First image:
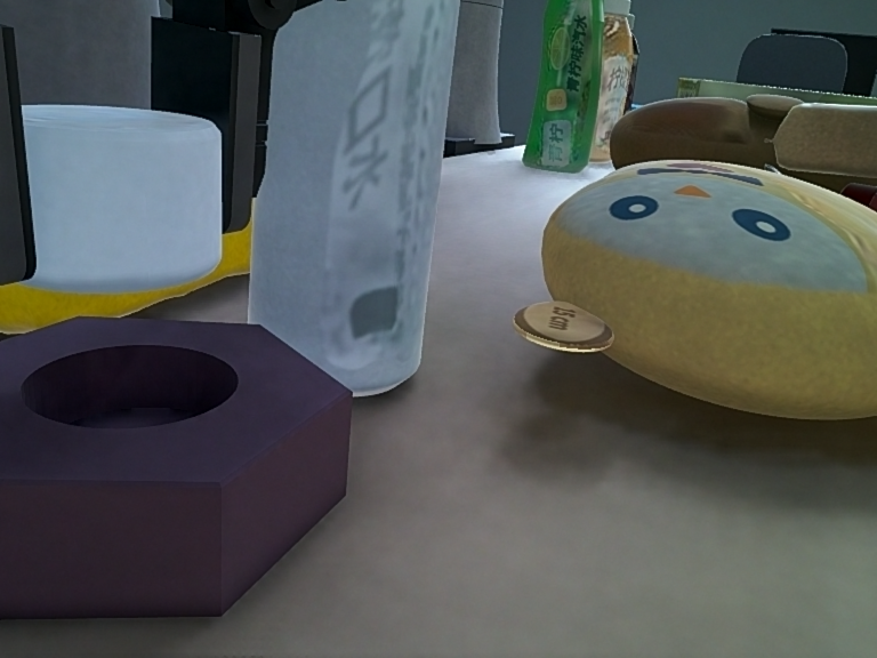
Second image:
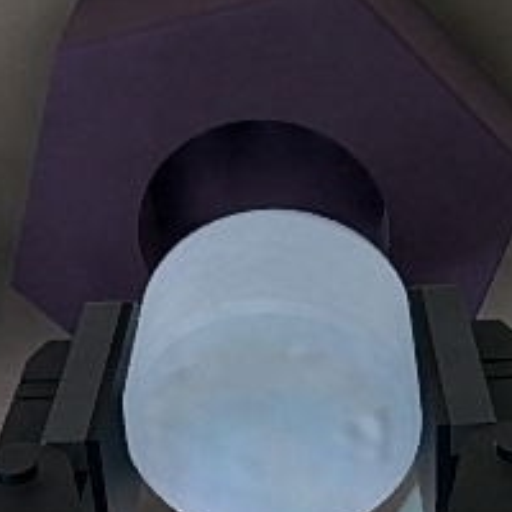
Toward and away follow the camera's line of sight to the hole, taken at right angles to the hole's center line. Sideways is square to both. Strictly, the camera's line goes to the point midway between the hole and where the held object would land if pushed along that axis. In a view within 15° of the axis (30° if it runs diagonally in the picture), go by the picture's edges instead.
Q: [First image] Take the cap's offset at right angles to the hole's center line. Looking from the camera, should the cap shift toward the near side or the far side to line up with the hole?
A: Far side
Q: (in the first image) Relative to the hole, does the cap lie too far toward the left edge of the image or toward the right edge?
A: It lies too far toward the left edge.
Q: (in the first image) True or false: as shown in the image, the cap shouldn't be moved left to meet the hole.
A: True
